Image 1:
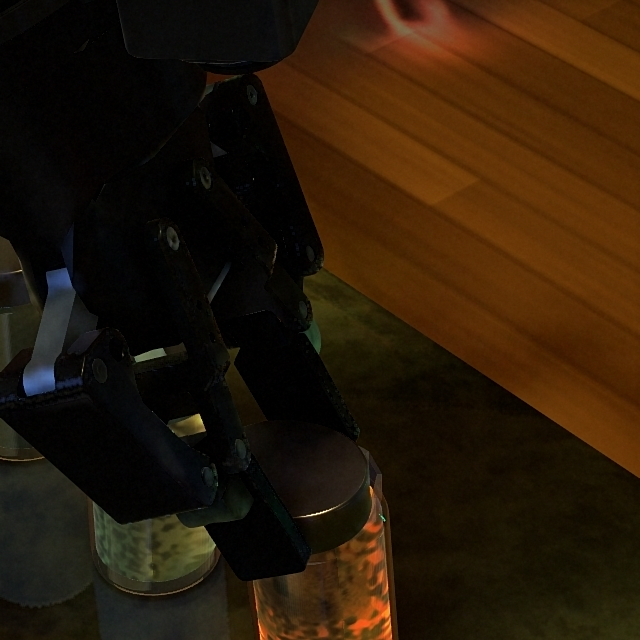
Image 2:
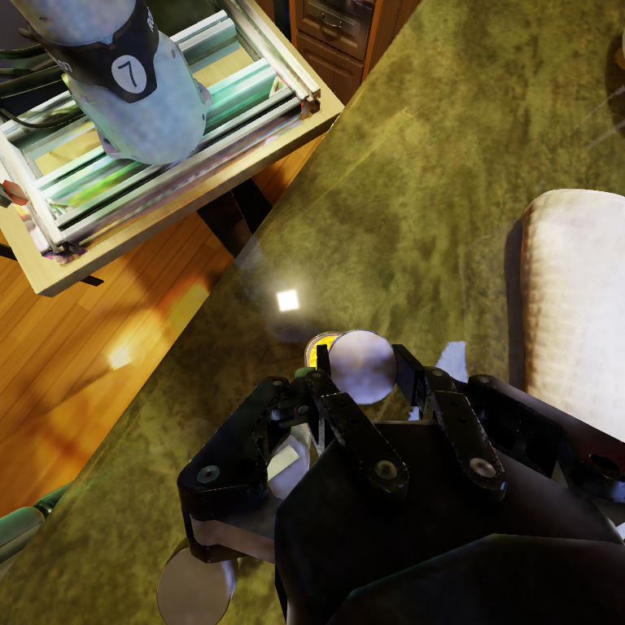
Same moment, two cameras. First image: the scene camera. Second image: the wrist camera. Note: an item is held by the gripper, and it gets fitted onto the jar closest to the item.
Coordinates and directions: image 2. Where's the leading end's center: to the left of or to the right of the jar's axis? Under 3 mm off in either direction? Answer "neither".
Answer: Right

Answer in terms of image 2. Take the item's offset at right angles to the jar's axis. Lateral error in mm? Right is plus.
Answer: 15 mm

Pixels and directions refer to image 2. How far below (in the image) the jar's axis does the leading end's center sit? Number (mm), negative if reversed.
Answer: 2

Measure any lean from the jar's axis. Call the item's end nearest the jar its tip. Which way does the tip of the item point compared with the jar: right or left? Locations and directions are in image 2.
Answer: Right

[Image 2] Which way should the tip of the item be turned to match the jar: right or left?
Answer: Left
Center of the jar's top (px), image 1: (311, 478)
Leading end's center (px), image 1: (288, 503)
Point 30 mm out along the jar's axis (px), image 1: (309, 396)
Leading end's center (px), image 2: (358, 364)
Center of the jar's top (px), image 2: (335, 361)
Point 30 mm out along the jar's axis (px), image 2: (340, 362)
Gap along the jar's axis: 3 mm
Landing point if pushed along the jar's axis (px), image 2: (357, 364)
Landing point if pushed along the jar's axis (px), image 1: (288, 511)

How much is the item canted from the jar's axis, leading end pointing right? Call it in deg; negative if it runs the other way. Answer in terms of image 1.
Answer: -1
